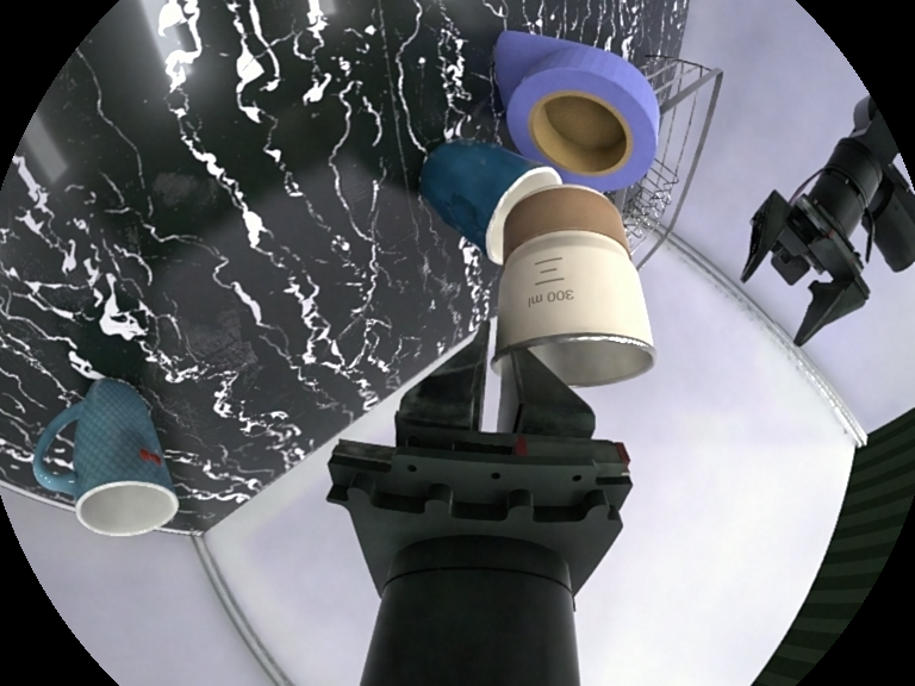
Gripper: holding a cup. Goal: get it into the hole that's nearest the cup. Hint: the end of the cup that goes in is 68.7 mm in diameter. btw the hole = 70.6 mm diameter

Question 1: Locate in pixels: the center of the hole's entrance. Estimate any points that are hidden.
(579, 136)
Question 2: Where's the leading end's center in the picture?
(562, 223)
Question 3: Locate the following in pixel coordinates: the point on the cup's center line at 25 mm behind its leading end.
(566, 258)
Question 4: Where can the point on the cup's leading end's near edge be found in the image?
(576, 183)
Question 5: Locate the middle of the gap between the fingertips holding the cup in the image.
(494, 349)
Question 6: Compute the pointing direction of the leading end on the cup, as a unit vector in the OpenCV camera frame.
[0.07, -0.94, 0.34]
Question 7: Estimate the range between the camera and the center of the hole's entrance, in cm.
26.3 cm
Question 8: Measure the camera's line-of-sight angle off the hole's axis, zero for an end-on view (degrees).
37
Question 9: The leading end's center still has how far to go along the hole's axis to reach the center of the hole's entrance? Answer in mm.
89.0 mm
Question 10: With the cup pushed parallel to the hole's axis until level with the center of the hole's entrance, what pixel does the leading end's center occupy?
(592, 137)
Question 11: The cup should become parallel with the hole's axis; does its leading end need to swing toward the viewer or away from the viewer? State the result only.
Toward
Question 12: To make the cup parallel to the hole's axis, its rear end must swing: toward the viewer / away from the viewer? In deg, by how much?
7° away
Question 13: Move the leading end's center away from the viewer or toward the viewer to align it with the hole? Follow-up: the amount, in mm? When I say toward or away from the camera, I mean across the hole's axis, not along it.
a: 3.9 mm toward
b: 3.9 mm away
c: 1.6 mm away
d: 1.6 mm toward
b
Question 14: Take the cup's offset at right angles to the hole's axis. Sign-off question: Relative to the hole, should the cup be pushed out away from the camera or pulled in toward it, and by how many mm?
Out away from the camera, 3.9 mm
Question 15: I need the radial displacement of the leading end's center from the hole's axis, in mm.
10.2
